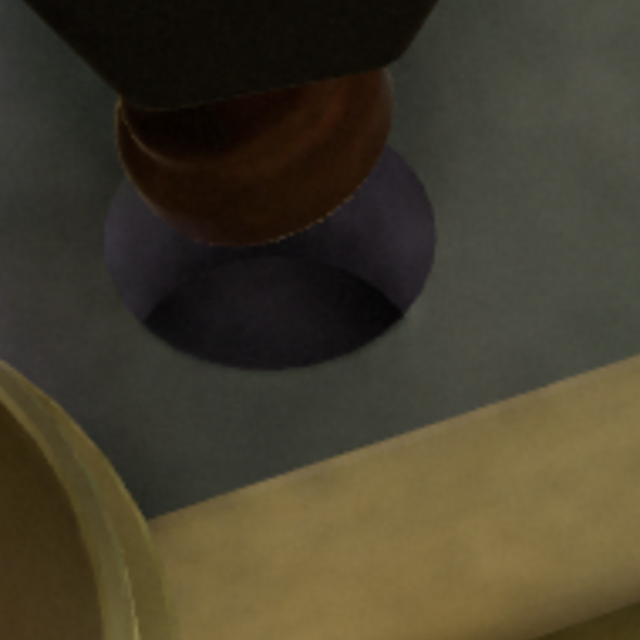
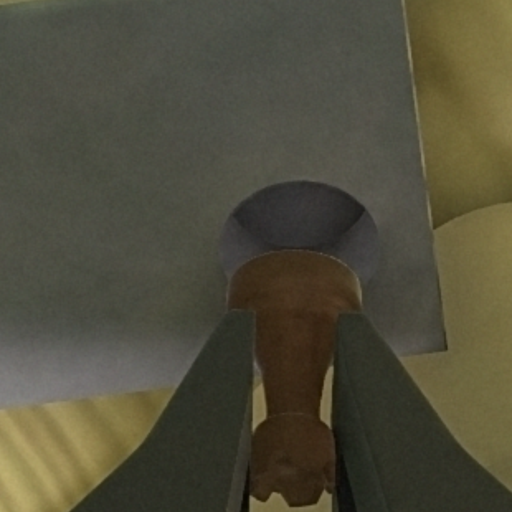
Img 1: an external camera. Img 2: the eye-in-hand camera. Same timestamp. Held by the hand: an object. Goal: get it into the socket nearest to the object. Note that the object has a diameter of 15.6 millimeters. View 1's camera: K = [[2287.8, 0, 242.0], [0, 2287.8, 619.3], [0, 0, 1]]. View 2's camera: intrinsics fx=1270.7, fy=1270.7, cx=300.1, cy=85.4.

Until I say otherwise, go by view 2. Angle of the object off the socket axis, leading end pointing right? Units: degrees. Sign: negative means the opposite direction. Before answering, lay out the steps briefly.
Leading end at [294, 288]
20 mm back along its center line: [293, 446]
If it were straight, that would be at [296, 405]
The difference has a component of 4.8 px left
At about 9.66 px/mm, that's 4.8 / 9.66 = 0.5 mm
Its rear end leans asin(0.5 / 20) = 1° that way, so its leading end points right
Answer: 1

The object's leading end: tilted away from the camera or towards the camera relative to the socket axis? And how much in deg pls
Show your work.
If it were straight, the object would be seen about 36° from end-on
It's seen about 55° from end-on
Its rear end leans 55 - 36 = 19° away from the camera, so its leading end points towards the camera
Answer: towards, 19 degrees

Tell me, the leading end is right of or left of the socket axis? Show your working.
Leading end at [294, 288], socket at [299, 249]
Gap along the axis ≈ 8.0 mm
Pushed straight in, it lands at [293, 248]
Its miss has a component of 6.4 px left
Scale that way ≈ 8.23 px/mm
Offset = 6.4 / 8.23 = 0.8 mm
Answer: left
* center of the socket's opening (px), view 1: [269, 234]
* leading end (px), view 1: [265, 133]
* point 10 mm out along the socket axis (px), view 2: [301, 299]
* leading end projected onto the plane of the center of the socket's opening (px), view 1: [268, 223]

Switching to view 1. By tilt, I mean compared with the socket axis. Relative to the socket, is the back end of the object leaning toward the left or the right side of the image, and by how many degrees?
Toward the left side, 19 degrees

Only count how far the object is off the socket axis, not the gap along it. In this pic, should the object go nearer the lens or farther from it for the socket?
Nearer

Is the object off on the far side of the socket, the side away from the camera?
Yes
